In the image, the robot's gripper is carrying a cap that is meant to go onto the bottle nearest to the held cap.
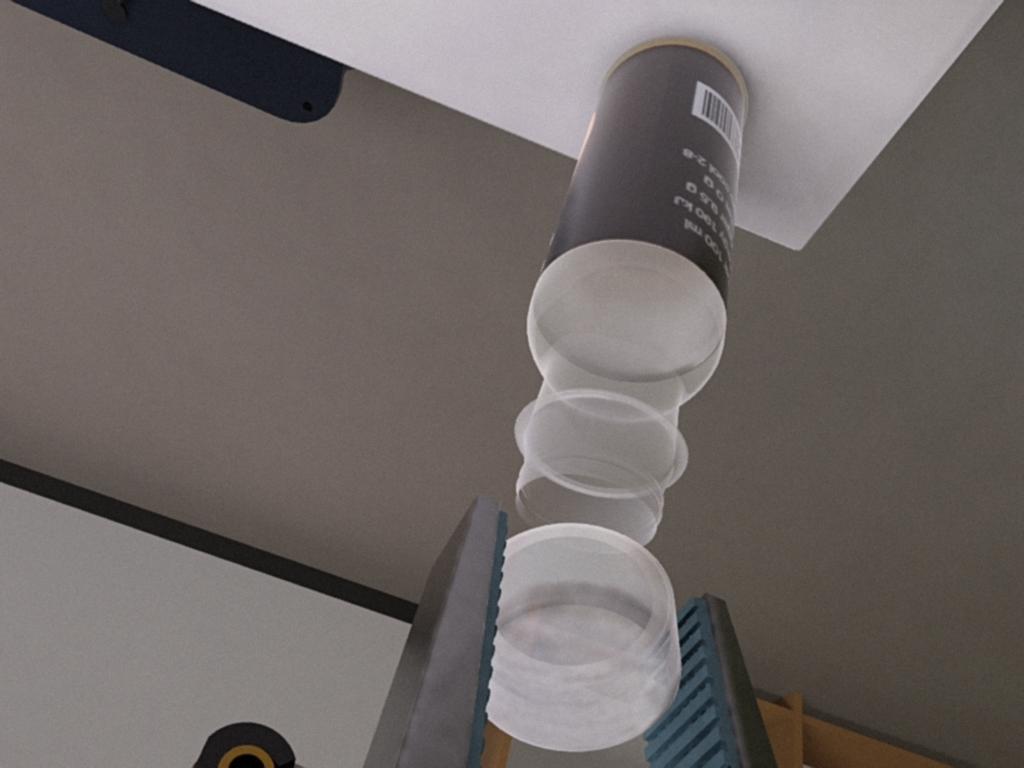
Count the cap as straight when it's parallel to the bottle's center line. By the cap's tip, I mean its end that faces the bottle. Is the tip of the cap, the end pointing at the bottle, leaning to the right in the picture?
No
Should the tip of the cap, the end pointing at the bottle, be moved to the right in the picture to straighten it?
Yes
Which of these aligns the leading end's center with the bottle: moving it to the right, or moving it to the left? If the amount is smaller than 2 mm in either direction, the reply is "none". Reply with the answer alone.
none
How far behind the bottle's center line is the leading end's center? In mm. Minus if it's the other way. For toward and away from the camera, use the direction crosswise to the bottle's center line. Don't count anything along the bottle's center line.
0.0
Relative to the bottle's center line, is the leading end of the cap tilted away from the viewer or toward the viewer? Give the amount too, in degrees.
25.1° away
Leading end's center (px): (569, 603)
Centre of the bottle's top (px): (587, 505)
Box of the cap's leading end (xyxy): [468, 519, 673, 679]
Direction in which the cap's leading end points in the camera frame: [0.05, -0.42, 0.91]
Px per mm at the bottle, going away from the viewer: 2.3
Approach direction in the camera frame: [0.23, -0.74, 0.63]
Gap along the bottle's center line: 24.2 mm
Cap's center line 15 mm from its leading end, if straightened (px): (555, 675)
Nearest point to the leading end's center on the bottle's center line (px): (567, 603)
